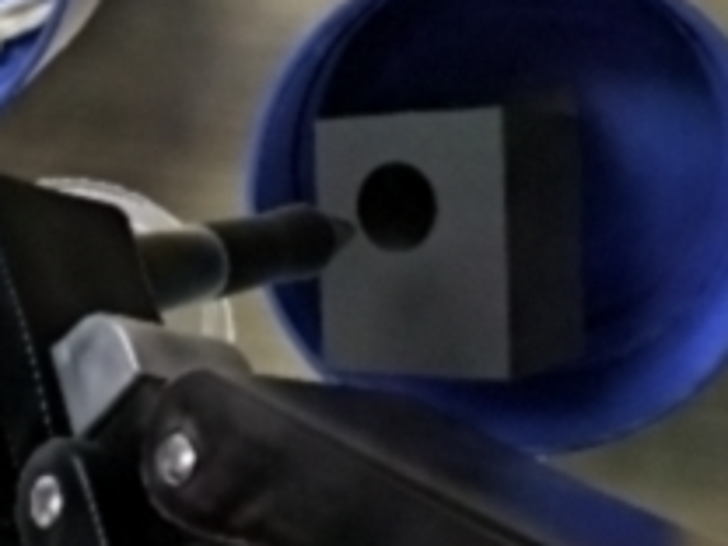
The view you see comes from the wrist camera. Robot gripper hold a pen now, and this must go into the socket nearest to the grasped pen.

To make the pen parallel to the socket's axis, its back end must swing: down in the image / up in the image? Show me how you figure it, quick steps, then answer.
Leading end at (349, 230)
50 mm back along its center line: (179, 267)
If it were straight, that would be at (162, 246)
The difference has a component of 21.7 px down in the image
At about 7.17 px/mm, that's 21.7 / 7.17 = 3.0 mm
Its back end leans asin(3.0 / 50) = 3° that way, so its leading end points up in the image
Final answer: Up

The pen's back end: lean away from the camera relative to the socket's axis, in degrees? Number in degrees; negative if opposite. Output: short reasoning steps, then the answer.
If it were straight, the pen would be seen about 32° from end-on
It's seen about 29° from end-on
Its back end leans 32 - 29 = 3° closer to the camera, so its leading end points farther from the camera
Final answer: -3

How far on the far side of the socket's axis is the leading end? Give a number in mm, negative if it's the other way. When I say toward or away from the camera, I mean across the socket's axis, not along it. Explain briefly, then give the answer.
Leading end at (349, 230), socket at (395, 207)
Gap along the axis ≈ 18.2 mm
Pushed straight in, it lands at (401, 226)
Its miss has a component of 4.3 px closer to the camera
Scale that way ≈ 4.68 px/mm
Offset = 4.3 / 4.68 = 0.9 mm
Final answer: -0.9

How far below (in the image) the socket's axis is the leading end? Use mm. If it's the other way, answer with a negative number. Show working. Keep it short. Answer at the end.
Leading end at (349, 230), socket at (395, 207)
Gap along the axis ≈ 18.2 mm
Pushed straight in, it lands at (401, 226)
Its miss has a component of 19.5 px down in the image
Scale that way ≈ 5.38 px/mm
Offset = 19.5 / 5.38 = 3.6 mm
Final answer: +3.6

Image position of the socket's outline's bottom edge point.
(398, 253)

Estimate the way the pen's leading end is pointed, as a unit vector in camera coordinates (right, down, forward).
[0.49, -0.15, 0.86]

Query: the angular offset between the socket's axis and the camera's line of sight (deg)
30°

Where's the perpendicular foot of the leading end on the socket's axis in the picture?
(343, 210)
